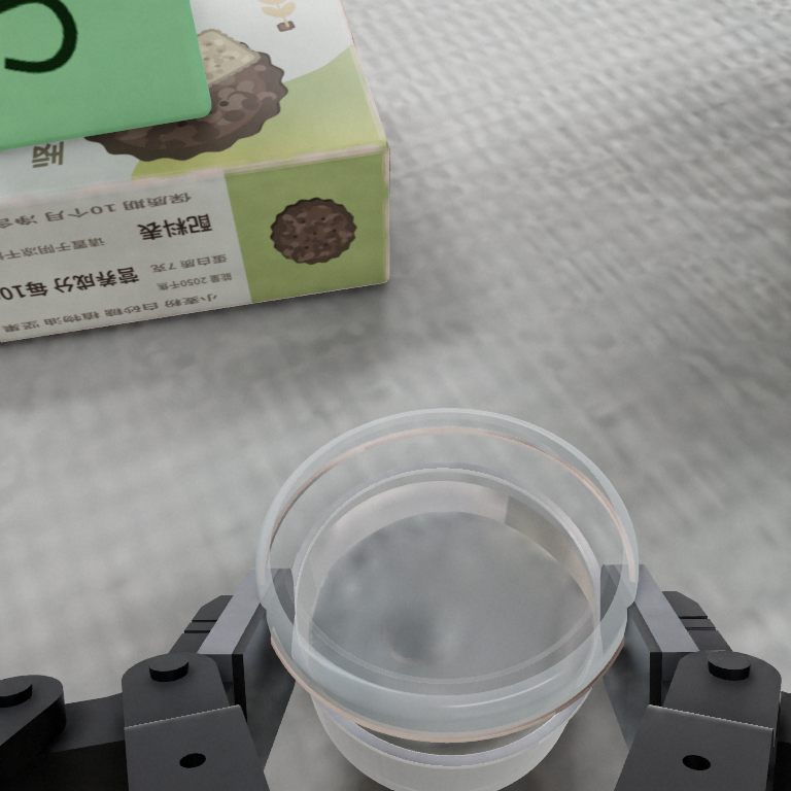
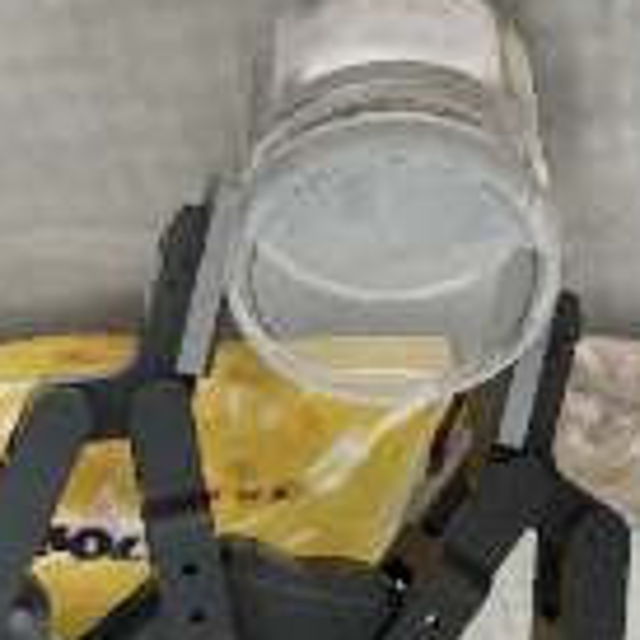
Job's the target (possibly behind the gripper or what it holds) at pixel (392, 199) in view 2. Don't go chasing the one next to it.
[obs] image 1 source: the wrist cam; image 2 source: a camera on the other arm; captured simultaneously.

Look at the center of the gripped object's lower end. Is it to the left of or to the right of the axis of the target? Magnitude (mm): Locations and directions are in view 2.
Left, 1 mm
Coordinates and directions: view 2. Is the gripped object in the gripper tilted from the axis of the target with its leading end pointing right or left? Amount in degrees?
Left, 1°
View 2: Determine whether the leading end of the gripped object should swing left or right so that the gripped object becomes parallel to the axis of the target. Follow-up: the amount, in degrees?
Right, 1°
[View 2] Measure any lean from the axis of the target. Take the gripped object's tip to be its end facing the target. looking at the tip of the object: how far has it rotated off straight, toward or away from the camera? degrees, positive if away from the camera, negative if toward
+11°
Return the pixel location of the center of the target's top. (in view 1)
(446, 596)
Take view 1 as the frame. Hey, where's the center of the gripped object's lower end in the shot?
(445, 562)
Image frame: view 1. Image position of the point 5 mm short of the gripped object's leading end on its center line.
(444, 544)
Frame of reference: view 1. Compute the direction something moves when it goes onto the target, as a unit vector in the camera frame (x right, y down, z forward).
[0.02, 0.60, 0.80]
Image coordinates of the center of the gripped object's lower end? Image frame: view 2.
(390, 254)
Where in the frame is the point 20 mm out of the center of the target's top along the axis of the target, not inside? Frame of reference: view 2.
(395, 276)
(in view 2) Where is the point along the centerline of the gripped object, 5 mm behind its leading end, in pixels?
(391, 270)
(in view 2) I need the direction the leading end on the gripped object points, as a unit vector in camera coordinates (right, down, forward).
[0.05, -0.61, 0.79]
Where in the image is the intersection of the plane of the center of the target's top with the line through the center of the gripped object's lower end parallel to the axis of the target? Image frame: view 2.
(388, 200)
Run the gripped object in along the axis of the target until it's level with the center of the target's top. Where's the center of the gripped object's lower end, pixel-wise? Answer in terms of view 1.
(442, 597)
